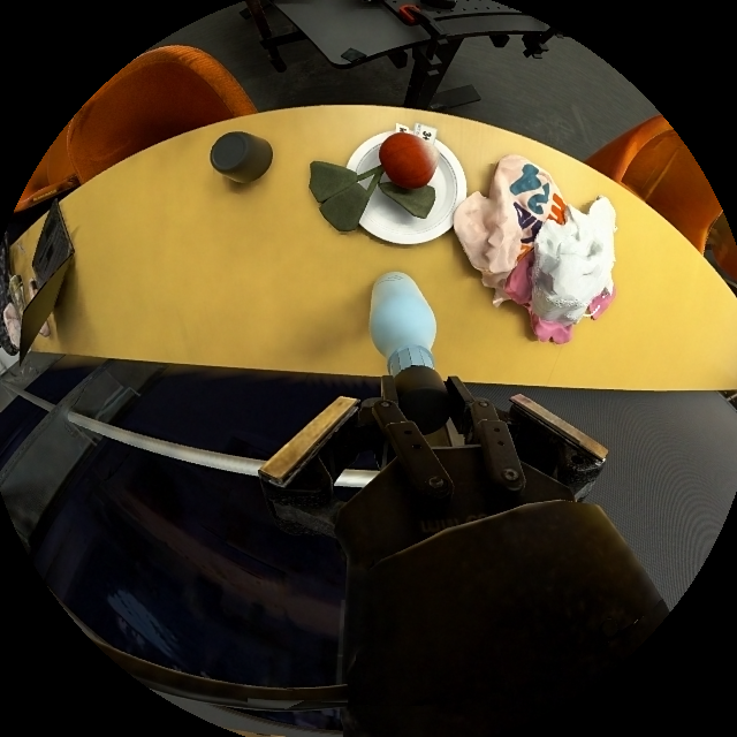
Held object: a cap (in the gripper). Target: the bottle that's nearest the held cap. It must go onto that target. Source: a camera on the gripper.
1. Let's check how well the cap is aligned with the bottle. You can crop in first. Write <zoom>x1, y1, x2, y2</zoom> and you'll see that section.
<zoom>370, 330, 490, 450</zoom>
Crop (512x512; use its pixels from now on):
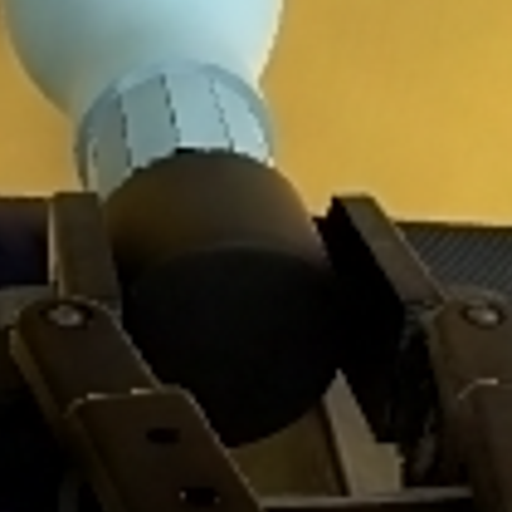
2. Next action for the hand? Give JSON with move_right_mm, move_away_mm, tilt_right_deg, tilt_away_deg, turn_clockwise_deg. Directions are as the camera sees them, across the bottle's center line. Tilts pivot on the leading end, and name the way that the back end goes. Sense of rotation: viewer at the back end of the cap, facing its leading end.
{"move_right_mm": -0.2, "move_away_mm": -1.8, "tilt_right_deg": -2, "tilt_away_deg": 4, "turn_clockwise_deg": 0}
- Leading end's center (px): (199, 255)
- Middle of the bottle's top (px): (193, 233)
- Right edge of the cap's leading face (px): (312, 226)
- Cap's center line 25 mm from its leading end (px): (224, 347)
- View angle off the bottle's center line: 36 degrees
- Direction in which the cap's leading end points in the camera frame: [0.01, -0.45, 0.89]
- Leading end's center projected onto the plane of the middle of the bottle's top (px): (196, 241)
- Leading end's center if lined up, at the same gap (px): (196, 246)
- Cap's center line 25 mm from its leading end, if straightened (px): (221, 358)
